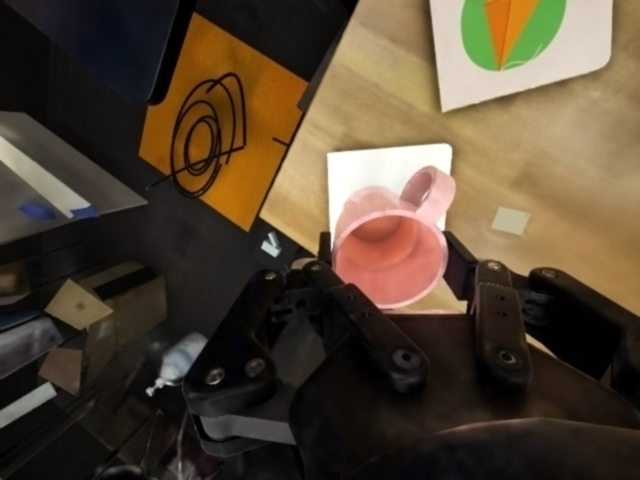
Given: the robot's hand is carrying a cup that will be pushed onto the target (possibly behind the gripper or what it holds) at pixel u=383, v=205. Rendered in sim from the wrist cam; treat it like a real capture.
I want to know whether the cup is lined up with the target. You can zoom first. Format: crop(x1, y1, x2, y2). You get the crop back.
crop(300, 80, 510, 290)
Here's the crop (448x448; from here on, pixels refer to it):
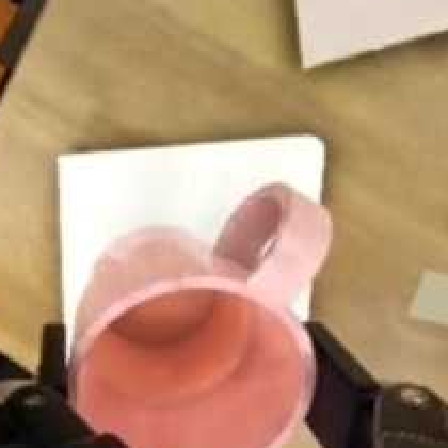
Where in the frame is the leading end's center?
(154, 290)
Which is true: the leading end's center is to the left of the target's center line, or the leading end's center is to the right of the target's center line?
left
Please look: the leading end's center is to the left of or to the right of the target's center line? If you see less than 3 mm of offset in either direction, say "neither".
left
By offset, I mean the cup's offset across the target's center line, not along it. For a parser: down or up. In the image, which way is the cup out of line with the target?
down
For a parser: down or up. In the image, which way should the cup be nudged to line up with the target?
up
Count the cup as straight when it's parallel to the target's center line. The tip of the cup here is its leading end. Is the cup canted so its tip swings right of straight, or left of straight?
Left
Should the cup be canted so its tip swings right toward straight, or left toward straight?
Right
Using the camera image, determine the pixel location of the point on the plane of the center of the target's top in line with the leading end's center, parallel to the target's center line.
(167, 270)
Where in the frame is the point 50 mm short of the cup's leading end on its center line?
(178, 362)
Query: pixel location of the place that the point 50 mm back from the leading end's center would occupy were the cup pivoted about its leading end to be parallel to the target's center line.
(123, 334)
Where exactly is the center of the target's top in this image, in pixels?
(178, 268)
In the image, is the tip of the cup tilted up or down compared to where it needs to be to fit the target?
up
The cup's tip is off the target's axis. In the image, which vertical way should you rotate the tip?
Down
